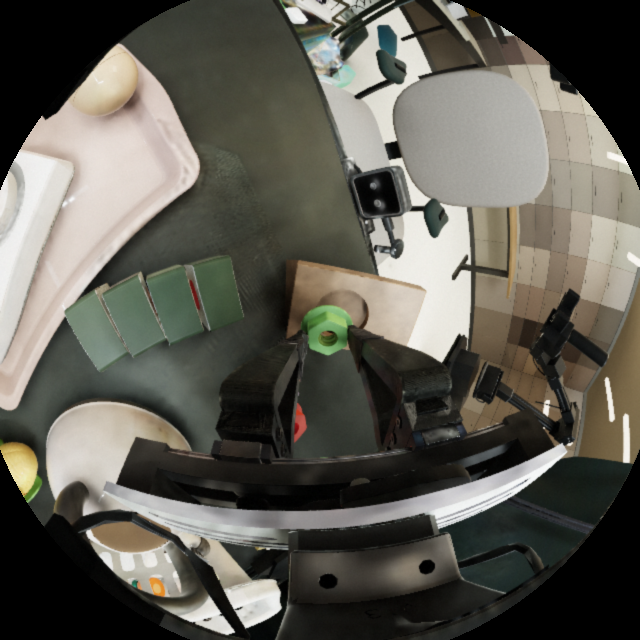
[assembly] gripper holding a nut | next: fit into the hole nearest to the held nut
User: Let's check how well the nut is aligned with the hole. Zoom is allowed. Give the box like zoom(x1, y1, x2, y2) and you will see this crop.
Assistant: zoom(270, 240, 410, 380)
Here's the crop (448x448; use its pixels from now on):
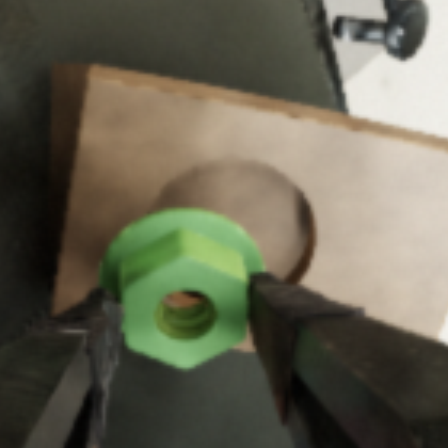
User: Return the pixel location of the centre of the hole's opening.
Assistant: [230, 241]
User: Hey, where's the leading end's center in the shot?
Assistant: [181, 279]
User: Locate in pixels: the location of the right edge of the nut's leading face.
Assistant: [263, 266]
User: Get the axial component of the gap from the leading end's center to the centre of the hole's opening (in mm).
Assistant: 16.0
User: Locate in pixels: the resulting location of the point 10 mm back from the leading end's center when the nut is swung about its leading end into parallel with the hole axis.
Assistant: [183, 302]
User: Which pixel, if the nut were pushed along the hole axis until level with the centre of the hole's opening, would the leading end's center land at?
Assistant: [178, 247]
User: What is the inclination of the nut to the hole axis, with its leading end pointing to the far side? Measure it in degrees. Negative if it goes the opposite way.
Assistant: -7
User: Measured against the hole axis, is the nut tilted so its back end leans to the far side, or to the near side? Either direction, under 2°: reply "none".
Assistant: far side
